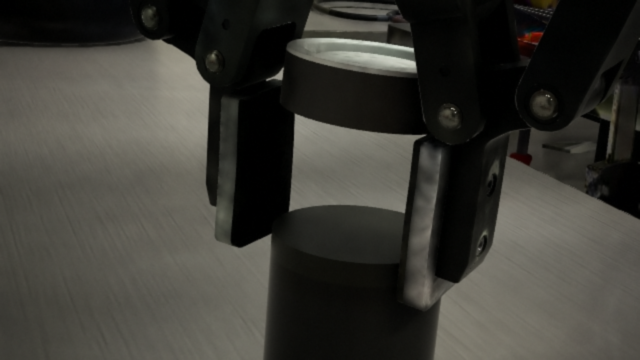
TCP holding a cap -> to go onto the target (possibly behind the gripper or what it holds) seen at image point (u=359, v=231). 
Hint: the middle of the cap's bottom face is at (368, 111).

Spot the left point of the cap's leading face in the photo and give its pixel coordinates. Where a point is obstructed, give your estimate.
(280, 99)
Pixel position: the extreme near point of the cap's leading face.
(366, 131)
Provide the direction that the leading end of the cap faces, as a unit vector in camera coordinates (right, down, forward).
[-0.12, 0.95, 0.28]
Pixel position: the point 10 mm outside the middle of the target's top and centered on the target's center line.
(363, 189)
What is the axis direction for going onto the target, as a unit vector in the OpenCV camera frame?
[-0.07, 0.96, 0.28]
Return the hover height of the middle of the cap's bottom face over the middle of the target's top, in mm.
27.2 mm
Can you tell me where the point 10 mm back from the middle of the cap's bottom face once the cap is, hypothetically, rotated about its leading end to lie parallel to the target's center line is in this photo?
(372, 67)
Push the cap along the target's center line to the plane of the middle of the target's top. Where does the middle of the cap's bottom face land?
(359, 225)
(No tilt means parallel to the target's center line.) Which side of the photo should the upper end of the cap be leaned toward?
The left.
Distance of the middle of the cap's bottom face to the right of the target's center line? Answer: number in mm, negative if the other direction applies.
-0.3
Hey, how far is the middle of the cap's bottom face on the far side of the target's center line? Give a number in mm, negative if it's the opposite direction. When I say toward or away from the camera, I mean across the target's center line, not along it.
4.5
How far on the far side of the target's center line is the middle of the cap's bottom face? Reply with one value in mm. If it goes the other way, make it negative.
4.5
